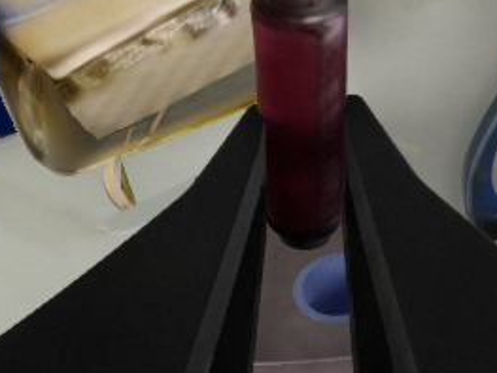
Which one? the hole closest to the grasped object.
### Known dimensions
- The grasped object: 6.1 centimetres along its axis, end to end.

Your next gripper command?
Tilt the grasped object's tail end 9° left, pivoting on its leading end. Move the grasped object 3.9 mm right and 1.2 mm away from the camera. Then slide it straight in.
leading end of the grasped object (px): (305,230)
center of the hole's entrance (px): (339,286)
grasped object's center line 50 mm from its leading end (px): (300,24)
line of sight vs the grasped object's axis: 43°
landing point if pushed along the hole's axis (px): (323,294)
